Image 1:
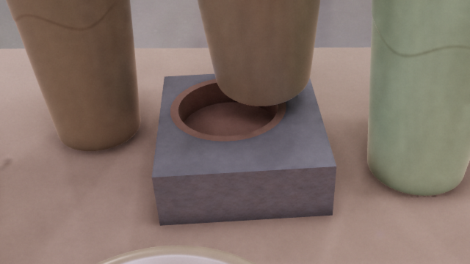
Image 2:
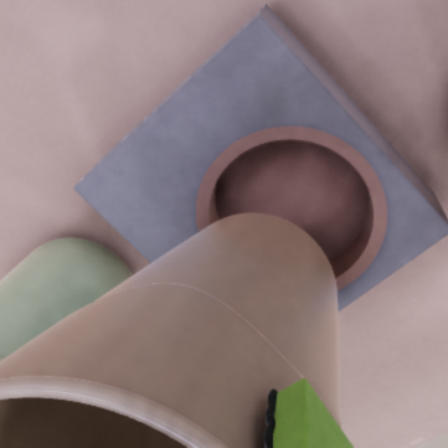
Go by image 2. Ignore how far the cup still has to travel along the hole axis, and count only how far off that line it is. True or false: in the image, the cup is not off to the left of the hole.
False
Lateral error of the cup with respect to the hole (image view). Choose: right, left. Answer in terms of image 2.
Left
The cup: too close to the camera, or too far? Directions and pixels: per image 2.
Too far
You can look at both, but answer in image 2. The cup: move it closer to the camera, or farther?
Closer
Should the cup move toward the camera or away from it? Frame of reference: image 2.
toward
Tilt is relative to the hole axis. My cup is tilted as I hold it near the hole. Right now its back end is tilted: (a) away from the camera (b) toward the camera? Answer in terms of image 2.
b
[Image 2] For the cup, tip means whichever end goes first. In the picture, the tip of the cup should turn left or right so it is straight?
left
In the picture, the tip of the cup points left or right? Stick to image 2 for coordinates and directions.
right
